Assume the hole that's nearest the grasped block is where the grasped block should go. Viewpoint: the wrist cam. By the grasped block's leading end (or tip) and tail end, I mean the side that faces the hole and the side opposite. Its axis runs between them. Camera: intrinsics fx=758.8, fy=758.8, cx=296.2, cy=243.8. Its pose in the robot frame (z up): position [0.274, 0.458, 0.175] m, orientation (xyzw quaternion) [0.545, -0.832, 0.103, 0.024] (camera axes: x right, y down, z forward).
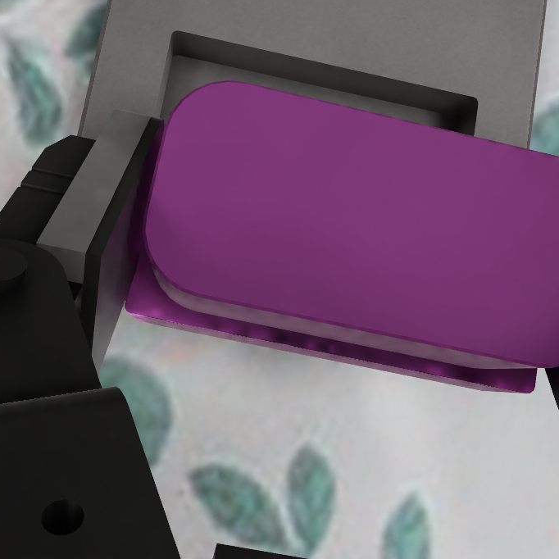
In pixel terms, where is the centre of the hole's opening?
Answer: (316, 142)
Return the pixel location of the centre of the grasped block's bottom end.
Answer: (330, 267)
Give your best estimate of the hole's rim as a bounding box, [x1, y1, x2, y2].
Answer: [138, 29, 479, 254]
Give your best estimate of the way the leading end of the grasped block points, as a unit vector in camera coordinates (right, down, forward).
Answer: [-0.14, 0.17, 0.98]
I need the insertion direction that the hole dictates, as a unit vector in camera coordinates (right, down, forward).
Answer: [-0.15, 0.15, 0.98]
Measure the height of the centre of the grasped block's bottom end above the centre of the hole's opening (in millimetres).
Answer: 16.8
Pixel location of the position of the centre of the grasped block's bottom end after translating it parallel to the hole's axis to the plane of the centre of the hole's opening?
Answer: (314, 277)
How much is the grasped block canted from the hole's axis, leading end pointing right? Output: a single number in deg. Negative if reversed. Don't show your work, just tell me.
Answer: 1.0
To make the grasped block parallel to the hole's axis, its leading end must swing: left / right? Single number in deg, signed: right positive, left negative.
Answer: -1.0
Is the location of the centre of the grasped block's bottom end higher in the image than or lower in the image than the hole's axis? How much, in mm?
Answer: 27.8 mm lower
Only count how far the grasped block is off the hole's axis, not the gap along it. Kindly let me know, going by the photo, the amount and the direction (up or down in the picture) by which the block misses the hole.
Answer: Down, 27.8 mm
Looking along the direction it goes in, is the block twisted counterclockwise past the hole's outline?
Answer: No.
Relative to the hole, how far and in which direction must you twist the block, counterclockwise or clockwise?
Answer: Twist it 1.5° counterclockwise.
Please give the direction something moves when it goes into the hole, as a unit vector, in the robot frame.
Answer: [0.00, 0.00, -1.00]
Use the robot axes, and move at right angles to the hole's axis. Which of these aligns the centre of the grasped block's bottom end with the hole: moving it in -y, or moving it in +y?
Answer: -y
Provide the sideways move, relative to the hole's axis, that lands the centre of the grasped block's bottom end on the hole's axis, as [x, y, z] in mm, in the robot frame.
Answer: [25.1, -11.9, 0.0]
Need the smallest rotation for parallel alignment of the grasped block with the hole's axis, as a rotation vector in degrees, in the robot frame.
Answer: [0, -1, 0]
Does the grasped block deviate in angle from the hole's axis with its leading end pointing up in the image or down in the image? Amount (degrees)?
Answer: 1.2° down
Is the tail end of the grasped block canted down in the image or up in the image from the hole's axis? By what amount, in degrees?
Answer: 1.2° up
